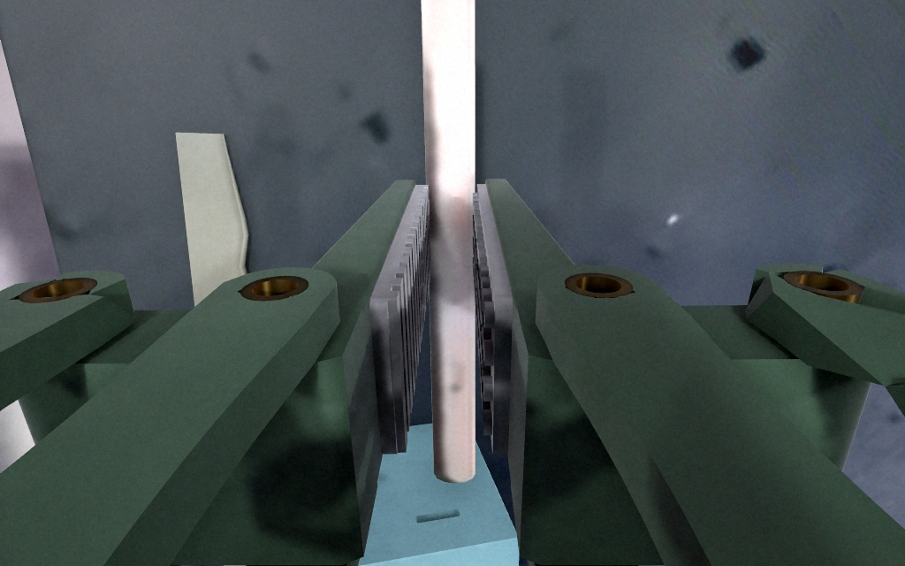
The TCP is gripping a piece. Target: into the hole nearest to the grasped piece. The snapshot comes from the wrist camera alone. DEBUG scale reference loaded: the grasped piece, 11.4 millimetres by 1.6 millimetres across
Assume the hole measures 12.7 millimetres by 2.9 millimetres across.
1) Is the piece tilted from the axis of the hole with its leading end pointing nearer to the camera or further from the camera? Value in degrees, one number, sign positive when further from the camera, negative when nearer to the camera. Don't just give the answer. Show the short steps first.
If it were straight, the piece would be seen about 52° from end-on
It's seen about 53° from end-on
Its back end leans 53 - 52 = 1° further from the camera, so its leading end points nearer to the camera
So: -1
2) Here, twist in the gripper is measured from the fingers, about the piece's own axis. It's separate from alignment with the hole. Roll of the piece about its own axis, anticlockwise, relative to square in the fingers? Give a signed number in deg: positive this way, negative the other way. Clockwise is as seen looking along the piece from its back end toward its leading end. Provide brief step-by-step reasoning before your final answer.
Across its leading end, its midline runs from (437, 481) to (472, 482)
Square in the fingers, that would run from (437, 482) to (472, 482)
So it's rolled about 1° clockwise
So: -1
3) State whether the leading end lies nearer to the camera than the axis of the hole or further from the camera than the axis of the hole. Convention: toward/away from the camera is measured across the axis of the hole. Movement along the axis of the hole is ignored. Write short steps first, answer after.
Leading end at (454, 482), hole at (437, 516)
Gap along the axis ≈ 12.9 mm
Pushed straight in, it lands at (455, 520)
Its miss has a component of 4.9 px nearer to the camera
Scale that way ≈ 2.56 px/mm
Offset = 4.9 / 2.56 = 1.9 mm
So: nearer
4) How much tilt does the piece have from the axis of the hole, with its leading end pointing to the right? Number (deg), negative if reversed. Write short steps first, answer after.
Leading end at (454, 482)
50 mm back along its center line: (452, 310)
If it were straight, that would be at (452, 311)
The difference has a component of 0.3 px to the left
At about 4.03 px/mm, that's 0.3 / 4.03 = 0.1 mm
Its back end leans asin(0.1 / 50) = 0° that way
So: 0
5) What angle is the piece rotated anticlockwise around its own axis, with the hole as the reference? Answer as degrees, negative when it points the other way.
-14
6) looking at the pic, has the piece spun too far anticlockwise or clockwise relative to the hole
clockwise
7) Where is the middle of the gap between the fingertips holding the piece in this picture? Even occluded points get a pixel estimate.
(451, 232)
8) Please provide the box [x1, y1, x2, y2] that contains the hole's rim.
[415, 509, 460, 523]
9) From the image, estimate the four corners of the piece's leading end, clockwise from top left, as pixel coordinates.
(437, 480), (472, 480), (472, 484), (437, 483)
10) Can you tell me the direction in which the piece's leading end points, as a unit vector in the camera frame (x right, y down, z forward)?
[0.01, 0.96, 0.28]
